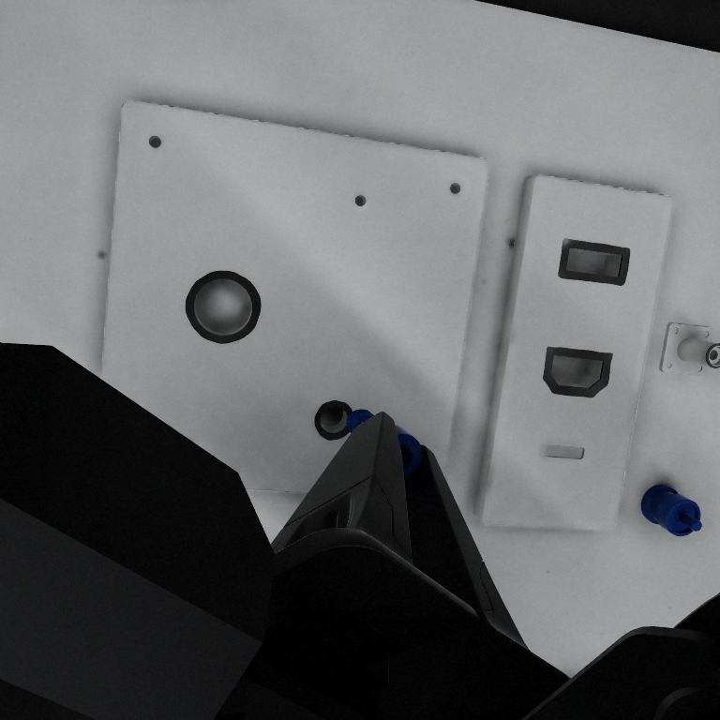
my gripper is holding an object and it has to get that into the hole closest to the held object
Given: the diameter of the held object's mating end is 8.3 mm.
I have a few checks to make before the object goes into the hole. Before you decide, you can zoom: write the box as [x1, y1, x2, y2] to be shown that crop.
[290, 360, 400, 470]
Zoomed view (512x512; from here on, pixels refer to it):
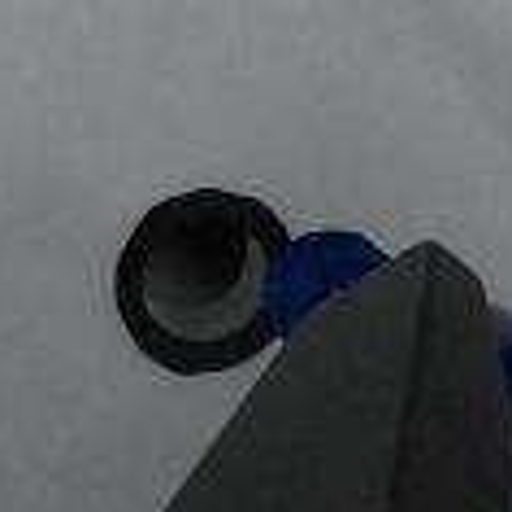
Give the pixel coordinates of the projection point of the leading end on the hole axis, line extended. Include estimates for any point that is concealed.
x=248, y=350
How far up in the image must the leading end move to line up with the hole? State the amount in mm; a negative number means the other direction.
-3.8
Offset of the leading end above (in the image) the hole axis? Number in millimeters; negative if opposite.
3.8
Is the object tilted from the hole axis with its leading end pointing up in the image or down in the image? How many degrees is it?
Hard to tell from this view: somewhere between 30° up and 0°. A closer look or another angle would help.
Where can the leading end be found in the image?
x=323, y=288
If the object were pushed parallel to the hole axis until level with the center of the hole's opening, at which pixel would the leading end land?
x=275, y=224
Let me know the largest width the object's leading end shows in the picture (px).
132 px
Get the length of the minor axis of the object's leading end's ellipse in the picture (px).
114 px
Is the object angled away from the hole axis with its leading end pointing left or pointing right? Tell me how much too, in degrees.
Can't tell exactly from this view: probably between 38° left and 7° left. I'd look again from closer, or from another side.
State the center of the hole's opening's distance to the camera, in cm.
21.7 cm
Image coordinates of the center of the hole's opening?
x=206, y=281
